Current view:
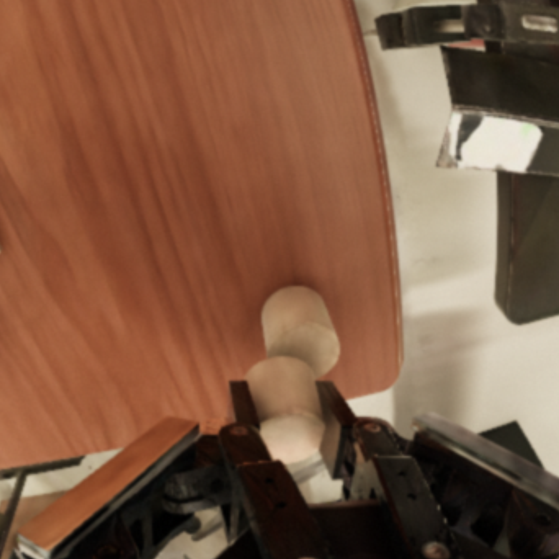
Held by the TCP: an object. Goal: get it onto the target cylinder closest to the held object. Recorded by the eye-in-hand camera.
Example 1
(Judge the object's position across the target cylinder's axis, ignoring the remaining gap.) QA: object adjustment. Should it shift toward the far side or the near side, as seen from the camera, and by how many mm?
Near side, 8.6 mm

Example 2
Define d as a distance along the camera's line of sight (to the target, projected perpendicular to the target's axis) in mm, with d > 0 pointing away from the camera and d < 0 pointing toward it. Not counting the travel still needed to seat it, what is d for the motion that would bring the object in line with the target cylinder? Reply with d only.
-8.6

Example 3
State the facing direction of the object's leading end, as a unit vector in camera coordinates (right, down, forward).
[-0.03, -0.67, 0.75]

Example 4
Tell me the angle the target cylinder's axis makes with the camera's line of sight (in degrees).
38

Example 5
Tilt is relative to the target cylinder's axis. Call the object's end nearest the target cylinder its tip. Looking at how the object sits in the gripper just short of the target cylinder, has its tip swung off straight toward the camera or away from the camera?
Its tip has swung 4° toward the camera.

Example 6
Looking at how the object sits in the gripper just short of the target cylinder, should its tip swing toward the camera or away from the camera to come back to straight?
Its tip should swing 4° away from the camera.

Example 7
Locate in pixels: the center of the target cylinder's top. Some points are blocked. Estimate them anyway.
(304, 354)

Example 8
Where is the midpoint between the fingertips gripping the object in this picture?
(279, 403)

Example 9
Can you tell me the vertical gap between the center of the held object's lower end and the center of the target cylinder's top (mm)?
3.2

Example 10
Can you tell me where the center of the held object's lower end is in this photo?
(278, 383)

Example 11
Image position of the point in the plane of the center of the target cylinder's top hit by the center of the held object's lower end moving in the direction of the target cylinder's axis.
(277, 378)

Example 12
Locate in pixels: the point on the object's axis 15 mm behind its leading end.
(283, 411)

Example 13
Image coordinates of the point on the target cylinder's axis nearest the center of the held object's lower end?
(305, 359)
